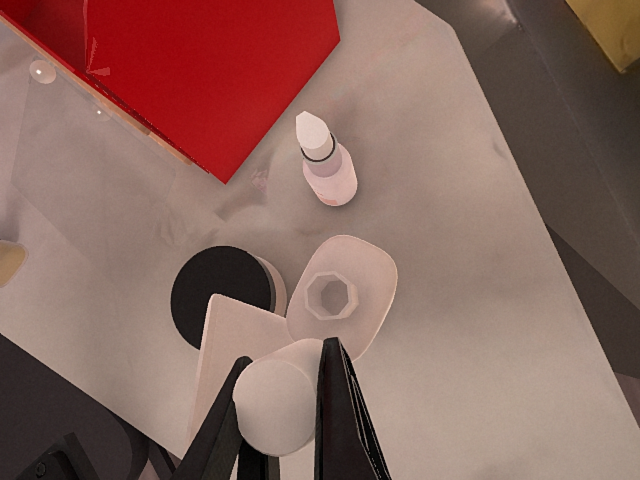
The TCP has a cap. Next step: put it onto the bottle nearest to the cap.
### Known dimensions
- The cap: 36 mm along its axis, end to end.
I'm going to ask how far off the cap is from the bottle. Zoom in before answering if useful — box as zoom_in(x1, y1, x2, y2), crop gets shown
zoom_in(190, 110, 560, 480)
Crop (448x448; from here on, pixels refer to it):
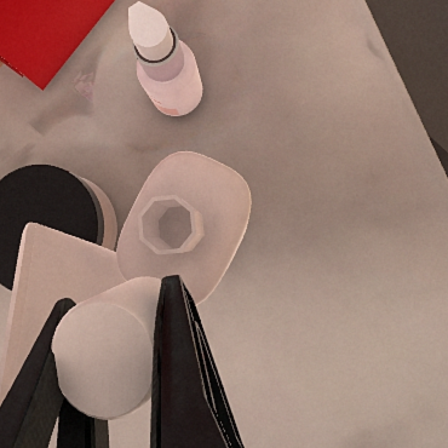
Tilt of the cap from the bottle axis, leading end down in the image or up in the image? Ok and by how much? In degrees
Up, 2°
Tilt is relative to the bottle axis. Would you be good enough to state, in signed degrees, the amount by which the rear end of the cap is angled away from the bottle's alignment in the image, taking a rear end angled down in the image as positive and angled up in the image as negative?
+2°
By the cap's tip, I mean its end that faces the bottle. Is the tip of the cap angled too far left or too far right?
Too far right
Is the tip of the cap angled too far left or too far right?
Too far right
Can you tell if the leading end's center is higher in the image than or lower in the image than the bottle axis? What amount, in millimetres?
Lower, 28.5 mm
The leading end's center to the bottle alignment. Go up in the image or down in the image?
Up
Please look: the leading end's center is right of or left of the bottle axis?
Left
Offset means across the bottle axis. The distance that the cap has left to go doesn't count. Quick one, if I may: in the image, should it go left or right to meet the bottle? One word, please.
right
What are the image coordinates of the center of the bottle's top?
(166, 224)
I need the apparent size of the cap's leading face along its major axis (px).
95 px
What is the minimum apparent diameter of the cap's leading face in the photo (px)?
87 px
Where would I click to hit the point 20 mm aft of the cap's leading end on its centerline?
(125, 340)
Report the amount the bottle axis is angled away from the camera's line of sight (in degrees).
9°
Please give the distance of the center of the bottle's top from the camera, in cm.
16.0 cm
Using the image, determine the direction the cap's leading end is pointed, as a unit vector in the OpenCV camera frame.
[0.24, 0.13, 0.96]
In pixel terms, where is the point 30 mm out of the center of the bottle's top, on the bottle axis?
(149, 221)
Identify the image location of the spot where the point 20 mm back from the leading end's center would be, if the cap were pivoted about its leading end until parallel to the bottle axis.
(130, 337)
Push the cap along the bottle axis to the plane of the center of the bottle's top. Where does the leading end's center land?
(159, 312)
